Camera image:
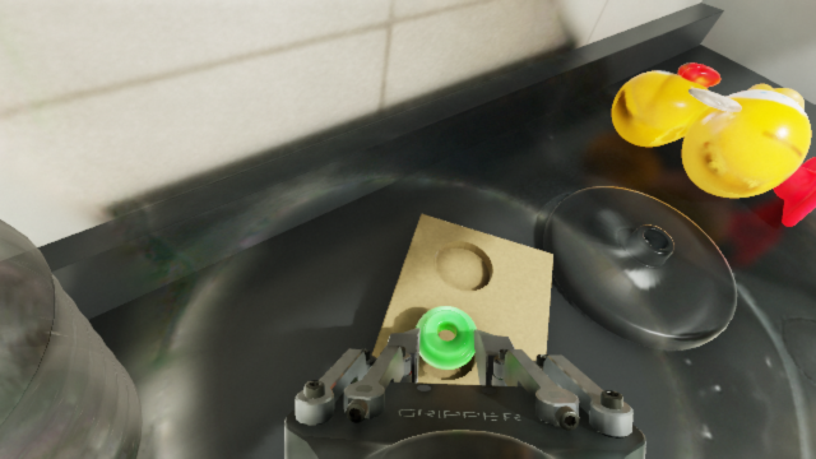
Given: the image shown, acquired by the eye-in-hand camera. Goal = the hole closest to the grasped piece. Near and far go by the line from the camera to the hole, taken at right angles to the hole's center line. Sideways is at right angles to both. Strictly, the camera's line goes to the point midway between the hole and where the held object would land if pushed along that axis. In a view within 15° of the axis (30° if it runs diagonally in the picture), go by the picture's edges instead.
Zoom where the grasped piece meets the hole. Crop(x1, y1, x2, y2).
crop(350, 270, 500, 420)
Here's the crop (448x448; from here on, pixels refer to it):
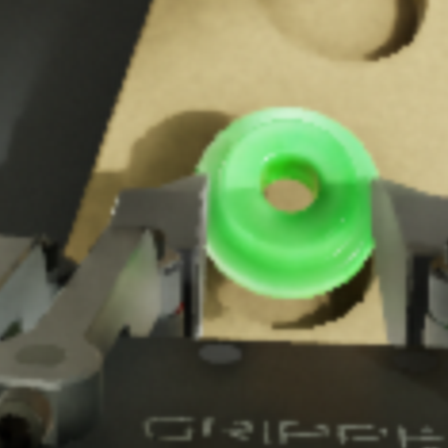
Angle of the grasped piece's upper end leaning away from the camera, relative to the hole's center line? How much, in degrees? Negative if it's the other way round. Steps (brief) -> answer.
Lower end at [286, 206]
10 mm back along its center line: [288, 187]
If it were straight, that would be at [299, 180]
The difference has a component of 10.0 px towards the camera
At about 5.17 px/mm, that's 10.0 / 5.17 = 1.9 mm
Its upper end leans asin(1.9 / 10) = 11° that way, so its lower end points away from the camera
=> -11
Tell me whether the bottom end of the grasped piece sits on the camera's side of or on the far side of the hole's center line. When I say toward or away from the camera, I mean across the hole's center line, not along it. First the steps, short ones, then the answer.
Lower end at [286, 206], hole at [282, 226]
Gap along the axis ≈ 13.1 mm
Pushed straight in, it lands at [271, 237]
Its miss has a component of 14.0 px towards the camera
Scale that way ≈ 4.9 px/mm
Offset = 14.0 / 4.9 = 2.9 mm
=> Camera's side
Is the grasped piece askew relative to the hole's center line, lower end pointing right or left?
Right
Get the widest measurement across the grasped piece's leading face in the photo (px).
187 px
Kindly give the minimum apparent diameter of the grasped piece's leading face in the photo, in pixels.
179 px
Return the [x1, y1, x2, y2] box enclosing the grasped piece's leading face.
[194, 118, 379, 299]
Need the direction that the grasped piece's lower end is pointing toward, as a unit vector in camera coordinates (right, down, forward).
[0.04, 0.53, 0.85]
